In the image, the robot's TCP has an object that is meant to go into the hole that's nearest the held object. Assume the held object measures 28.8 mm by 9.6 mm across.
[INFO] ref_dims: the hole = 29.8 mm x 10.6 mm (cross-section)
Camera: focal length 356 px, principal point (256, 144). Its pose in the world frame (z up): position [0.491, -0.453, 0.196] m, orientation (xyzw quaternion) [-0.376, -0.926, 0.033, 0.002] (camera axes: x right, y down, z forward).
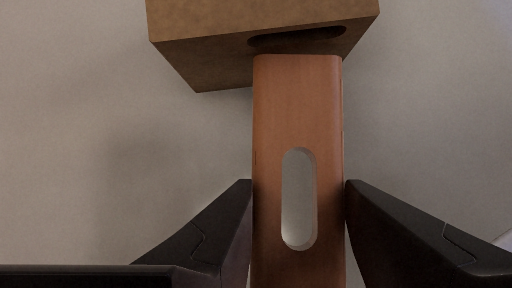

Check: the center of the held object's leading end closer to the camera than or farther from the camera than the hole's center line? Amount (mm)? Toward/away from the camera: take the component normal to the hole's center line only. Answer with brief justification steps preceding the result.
Leading end at (297, 60), hole at (296, 36)
Gap along the axis ≈ 4.0 mm
Pushed straight in, it lands at (295, 48)
Its miss has a component of 11.0 px farther from the camera
Scale that way ≈ 1.06 px/mm
Offset = 11.0 / 1.06 = 10.4 mm
Answer: 10.4 mm farther
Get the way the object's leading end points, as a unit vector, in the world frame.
[-0.70, -0.71, -0.08]
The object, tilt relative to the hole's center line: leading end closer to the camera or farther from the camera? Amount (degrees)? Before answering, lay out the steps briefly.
Leading end at (297, 60)
50 mm back along its center line: (297, 215)
If it were straight, that would be at (316, 213)
The difference has a component of 2.2 px closer to the camera
At about 0.47 px/mm, that's 2.2 / 0.47 = 4.7 mm
Its tail end leans asin(4.7 / 50) = 5° that way, so its leading end points farther from the camera
Answer: 5 degrees farther
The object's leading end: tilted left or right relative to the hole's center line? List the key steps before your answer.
Leading end at (297, 60)
50 mm back along its center line: (297, 215)
If it were straight, that would be at (316, 213)
The difference has a component of 18.9 px left
At about 3.22 px/mm, that's 18.9 / 3.22 = 5.9 mm
Its tail end leans asin(5.9 / 50) = 7° that way, so its leading end points right
Answer: right
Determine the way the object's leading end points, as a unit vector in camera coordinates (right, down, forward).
[0.01, -0.99, 0.14]
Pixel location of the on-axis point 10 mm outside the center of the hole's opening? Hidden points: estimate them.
(300, 69)
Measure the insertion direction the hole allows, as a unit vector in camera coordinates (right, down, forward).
[-0.12, -0.99, 0.07]
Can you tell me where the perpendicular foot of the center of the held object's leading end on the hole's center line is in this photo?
(297, 49)
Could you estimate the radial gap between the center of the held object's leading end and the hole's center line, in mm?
10.4
